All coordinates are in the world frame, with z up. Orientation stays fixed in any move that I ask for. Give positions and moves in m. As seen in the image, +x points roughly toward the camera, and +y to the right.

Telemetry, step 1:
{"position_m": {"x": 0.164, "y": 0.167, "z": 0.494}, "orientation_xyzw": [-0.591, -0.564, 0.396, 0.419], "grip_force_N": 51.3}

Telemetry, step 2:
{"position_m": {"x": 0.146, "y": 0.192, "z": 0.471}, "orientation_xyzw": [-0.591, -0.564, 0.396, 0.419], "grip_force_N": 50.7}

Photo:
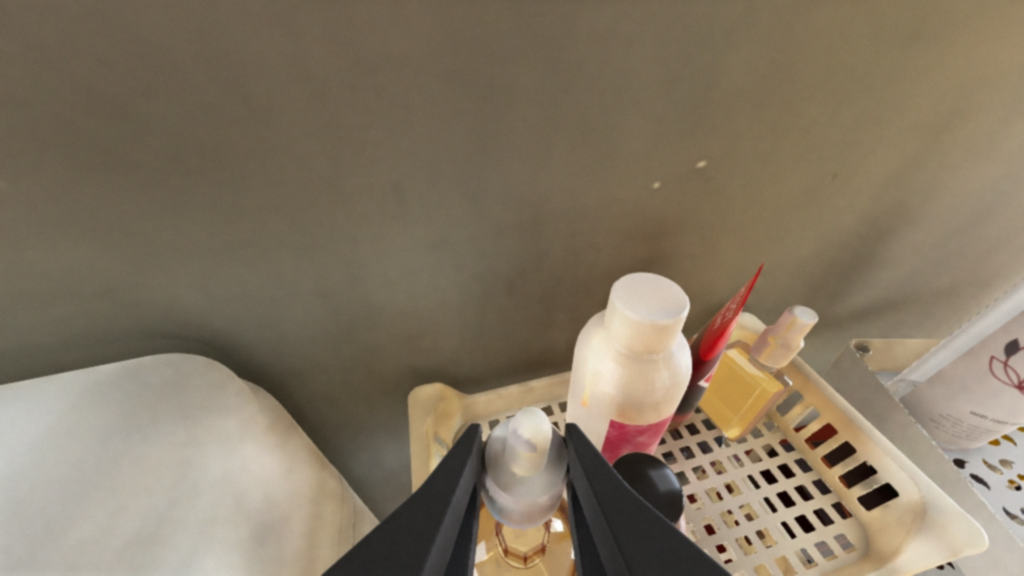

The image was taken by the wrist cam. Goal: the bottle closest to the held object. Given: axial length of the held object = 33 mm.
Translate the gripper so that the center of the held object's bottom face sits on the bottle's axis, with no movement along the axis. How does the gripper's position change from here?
{"x": 0.002, "y": 0.000, "z": 0.000}
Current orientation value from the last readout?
[-0.591, -0.564, 0.396, 0.419]
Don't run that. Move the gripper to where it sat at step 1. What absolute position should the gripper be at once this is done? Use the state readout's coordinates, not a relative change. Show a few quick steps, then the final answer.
Now at {"x": 0.146, "y": 0.192, "z": 0.471}
Move by {"x": 0.018, "y": -0.025, "z": 0.023}
x: 0.146 + 0.018 = 0.164
y: 0.192 - 0.025 = 0.167
z: 0.471 + 0.023 = 0.494
Answer: {"x": 0.164, "y": 0.167, "z": 0.494}
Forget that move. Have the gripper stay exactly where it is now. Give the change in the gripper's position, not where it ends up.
{"x": 0.000, "y": 0.000, "z": 0.000}
